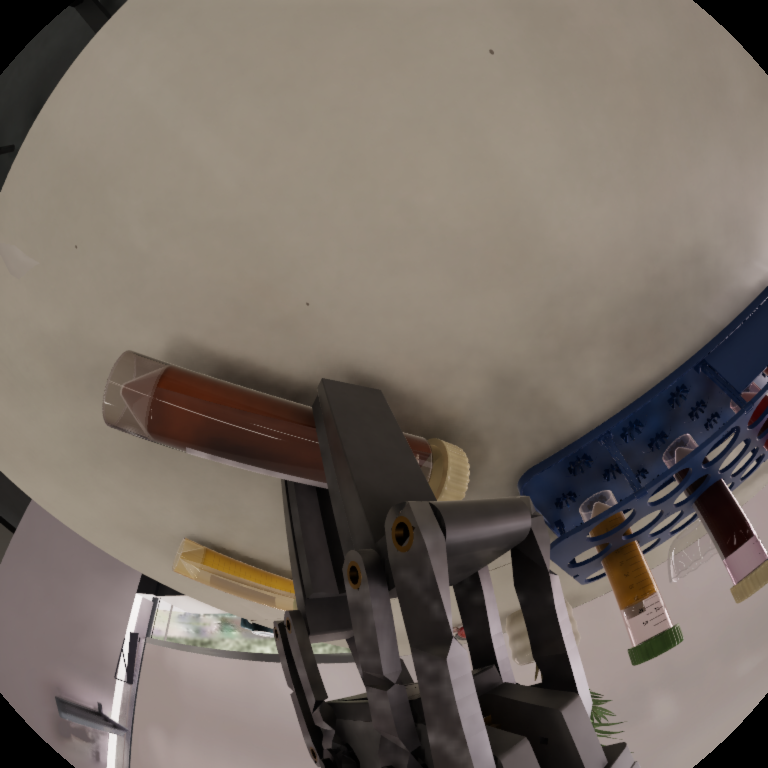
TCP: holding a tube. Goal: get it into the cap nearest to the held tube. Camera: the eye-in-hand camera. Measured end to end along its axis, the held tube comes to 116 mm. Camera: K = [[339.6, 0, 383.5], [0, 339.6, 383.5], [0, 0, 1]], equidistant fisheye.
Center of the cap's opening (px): (422, 477)
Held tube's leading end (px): (413, 469)
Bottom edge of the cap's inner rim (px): (411, 509)
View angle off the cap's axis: 60°
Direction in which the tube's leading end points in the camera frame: [0.88, 0.29, 0.38]
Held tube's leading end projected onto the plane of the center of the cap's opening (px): (423, 472)

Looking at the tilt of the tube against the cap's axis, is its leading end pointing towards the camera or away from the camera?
Away

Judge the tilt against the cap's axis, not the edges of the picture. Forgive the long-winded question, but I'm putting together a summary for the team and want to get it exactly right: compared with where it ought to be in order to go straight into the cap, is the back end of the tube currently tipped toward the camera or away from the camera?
Toward

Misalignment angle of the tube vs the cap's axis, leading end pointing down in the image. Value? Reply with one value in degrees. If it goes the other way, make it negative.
-6

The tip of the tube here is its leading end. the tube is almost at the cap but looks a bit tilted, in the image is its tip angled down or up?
its tip is angled up.
